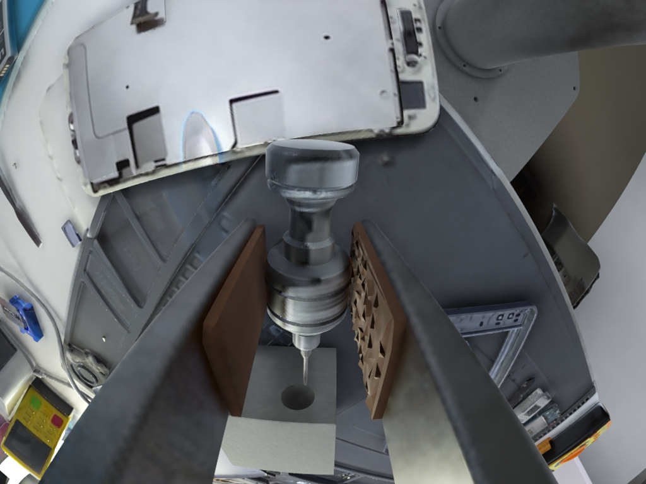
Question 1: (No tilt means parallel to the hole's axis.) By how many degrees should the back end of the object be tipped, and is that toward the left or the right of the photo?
3°, toward the left.
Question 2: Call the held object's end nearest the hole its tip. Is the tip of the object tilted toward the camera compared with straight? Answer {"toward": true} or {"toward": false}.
{"toward": false}
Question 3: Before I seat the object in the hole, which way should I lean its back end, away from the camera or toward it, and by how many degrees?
Away from the camera, by 4 degrees.
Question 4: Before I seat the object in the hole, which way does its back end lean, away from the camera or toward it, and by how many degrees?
Toward the camera, by 4 degrees.
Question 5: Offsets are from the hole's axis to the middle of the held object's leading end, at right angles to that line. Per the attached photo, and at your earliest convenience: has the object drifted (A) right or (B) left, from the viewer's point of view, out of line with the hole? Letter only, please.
A
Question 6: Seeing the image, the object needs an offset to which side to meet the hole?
The left
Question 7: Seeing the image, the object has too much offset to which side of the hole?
The right
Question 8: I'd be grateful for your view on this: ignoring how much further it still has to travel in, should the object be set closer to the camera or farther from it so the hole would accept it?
closer
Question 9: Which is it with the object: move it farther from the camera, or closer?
Move it closer to the camera, 1 mm.
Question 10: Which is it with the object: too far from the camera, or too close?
Too far from the camera, 1 mm.
